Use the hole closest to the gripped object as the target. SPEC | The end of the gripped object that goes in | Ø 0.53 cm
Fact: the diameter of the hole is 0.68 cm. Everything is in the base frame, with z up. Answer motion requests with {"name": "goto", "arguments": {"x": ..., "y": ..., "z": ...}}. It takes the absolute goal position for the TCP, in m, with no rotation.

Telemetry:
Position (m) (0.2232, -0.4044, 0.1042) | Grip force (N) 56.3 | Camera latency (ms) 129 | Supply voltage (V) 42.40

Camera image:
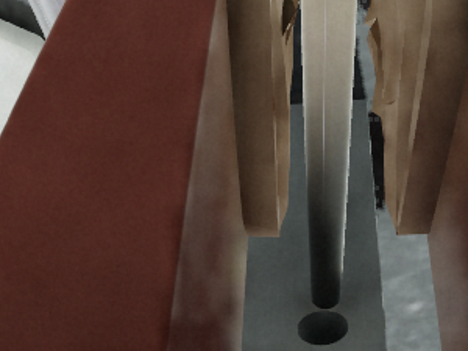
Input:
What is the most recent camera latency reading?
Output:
129 ms

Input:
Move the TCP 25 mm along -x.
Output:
{"name": "goto", "arguments": {"x": 0.1982, "y": -0.4044, "z": 0.1042}}
